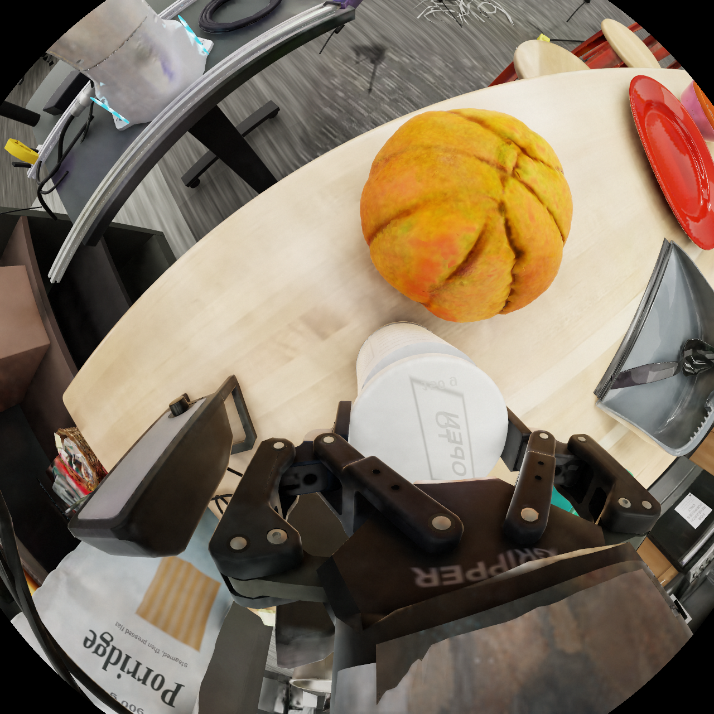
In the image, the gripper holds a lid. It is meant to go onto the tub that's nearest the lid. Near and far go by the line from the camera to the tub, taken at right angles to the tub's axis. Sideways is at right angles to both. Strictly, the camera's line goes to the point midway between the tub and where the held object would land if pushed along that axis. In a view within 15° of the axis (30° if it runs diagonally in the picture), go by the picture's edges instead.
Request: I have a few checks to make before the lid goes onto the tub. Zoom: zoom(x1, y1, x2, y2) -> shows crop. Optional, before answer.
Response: zoom(260, 280, 530, 550)
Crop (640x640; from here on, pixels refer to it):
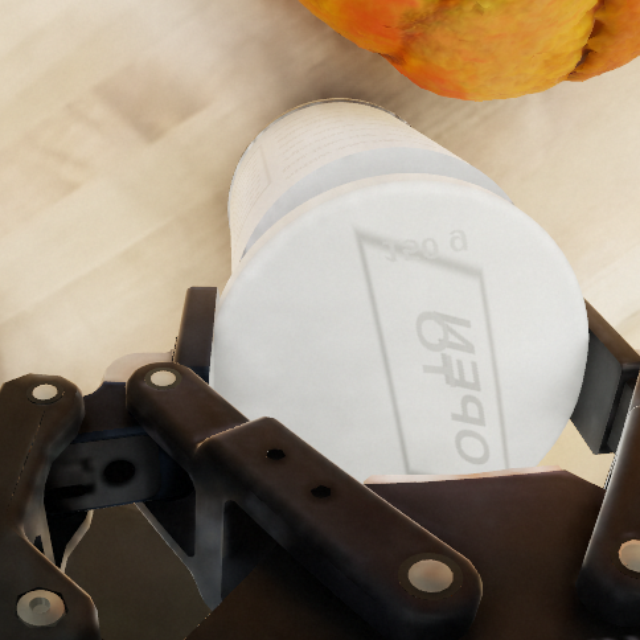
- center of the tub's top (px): (391, 303)
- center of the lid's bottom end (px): (399, 361)
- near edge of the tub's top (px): (320, 165)
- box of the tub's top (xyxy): [234, 148, 537, 435]
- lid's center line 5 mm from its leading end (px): (404, 371)
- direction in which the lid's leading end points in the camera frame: [0.03, -0.17, 0.98]
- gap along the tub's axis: 20 mm
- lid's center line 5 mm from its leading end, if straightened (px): (405, 372)
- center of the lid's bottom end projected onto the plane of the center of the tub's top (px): (380, 321)
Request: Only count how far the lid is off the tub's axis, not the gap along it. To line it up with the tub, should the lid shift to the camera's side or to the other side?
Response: the camera's side
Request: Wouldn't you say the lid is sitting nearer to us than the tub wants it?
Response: No
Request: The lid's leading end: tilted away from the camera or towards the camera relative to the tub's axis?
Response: away
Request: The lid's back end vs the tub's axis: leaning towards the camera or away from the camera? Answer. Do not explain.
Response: towards
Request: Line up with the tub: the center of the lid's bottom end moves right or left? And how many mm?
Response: right, 4 mm
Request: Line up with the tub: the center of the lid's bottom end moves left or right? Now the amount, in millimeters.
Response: right, 4 mm
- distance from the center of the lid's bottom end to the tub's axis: 5 mm
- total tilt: 3 degrees
